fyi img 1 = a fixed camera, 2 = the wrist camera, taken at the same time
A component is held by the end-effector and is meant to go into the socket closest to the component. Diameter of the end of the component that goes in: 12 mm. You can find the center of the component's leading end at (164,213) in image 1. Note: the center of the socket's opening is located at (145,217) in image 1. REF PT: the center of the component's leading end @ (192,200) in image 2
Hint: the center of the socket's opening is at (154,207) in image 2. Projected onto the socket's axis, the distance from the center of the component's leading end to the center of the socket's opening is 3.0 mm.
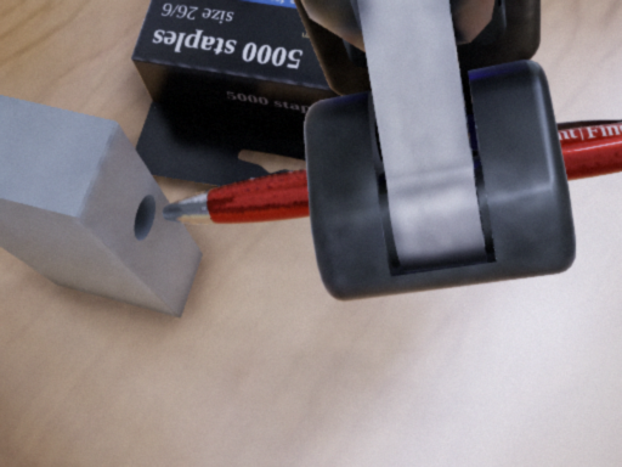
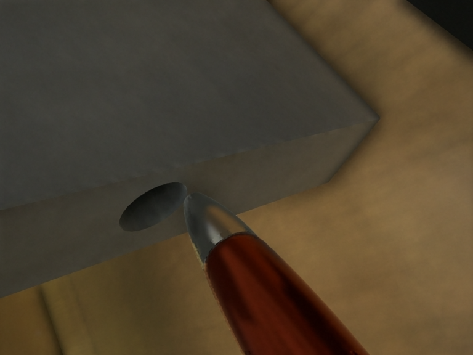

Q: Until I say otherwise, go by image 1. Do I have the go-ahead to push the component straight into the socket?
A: No. Tilt the component's rear end 20 degrees toward the bottom of the picture and 7 degrees further from the camera, pivoting on its leading end. Move the component 2.4 mm toward the bottom of the picture and 5.8 mm nearer to the camera. Then push it straight in.
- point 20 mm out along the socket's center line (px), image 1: (213,234)
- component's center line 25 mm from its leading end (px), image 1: (247,201)
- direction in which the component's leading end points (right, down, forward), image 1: [-0.96, 0.13, 0.24]
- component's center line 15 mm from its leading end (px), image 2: (233,257)
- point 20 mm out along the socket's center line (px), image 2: (215,304)
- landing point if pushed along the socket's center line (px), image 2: (184,187)
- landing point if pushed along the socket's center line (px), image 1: (154,211)
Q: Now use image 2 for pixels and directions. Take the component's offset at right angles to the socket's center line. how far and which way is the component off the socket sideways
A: 6.2 mm right
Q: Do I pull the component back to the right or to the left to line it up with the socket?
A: left
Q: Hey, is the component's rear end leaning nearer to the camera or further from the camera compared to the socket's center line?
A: nearer
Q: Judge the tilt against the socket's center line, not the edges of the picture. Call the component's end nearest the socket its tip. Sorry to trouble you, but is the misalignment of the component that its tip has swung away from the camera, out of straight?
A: Yes
